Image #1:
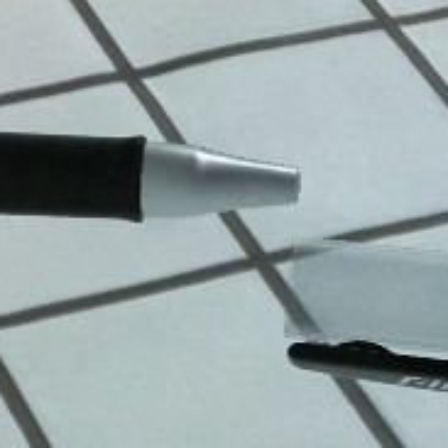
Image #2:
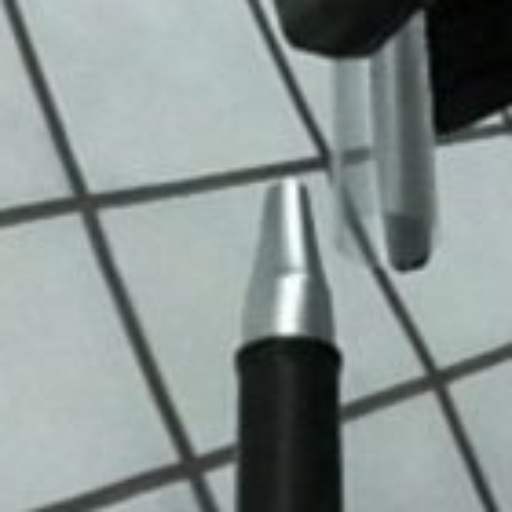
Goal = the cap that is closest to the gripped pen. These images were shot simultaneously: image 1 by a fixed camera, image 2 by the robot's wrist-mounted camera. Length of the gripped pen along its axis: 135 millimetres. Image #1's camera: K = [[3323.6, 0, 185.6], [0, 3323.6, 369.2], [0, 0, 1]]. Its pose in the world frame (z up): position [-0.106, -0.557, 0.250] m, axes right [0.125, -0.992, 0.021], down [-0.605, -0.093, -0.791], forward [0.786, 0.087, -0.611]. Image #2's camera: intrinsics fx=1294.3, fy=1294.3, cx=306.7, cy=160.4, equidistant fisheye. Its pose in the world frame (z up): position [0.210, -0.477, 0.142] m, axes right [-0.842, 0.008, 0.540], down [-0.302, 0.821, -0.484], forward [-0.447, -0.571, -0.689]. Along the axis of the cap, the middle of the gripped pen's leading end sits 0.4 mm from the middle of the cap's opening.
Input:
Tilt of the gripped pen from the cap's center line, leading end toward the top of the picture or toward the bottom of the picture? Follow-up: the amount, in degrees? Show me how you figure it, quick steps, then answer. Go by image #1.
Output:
Leading end at [299, 185]
20 mm back along its center line: [97, 177]
If it were straight, that would be at [97, 167]
The difference has a component of 10.5 px toward the bottom of the picture
At about 10.17 px/mm, that's 10.5 / 10.17 = 1.0 mm
Its tail end leans asin(1.0 / 20) = 3° that way, so its leading end points toward the top of the picture
So: 3 degrees up
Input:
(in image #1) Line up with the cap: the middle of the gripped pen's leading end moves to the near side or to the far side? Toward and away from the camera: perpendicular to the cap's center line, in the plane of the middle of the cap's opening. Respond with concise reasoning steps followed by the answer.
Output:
Image #1: leading end at [299, 185], cap at [289, 287]
Image #2: leading end at [287, 188], cap at [387, 241]
Let g be the gap along the axis, d the offset away from image #1's camera, and s the offset downward in image #1
s ≈ -9.8 mm
In image #1 it looks 0.0 mm out along the axis: 1.0 g - 0.05 d = 0.0
In image #2 it looks -8.2 mm across the axis (right is positive): -1.0 d - 0.03 s = -8.2
Solving: g = 0.4 mm, d = 8.5 mm
So: near side
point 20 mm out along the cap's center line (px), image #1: [82, 267]
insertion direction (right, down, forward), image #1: [0.99, 0.10, -0.08]
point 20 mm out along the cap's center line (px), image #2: [398, 446]
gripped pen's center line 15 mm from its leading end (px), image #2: [288, 352]
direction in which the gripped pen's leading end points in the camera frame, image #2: [-0.01, -0.85, 0.53]
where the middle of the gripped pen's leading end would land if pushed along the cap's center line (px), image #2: [287, 184]
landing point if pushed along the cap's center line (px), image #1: [304, 186]
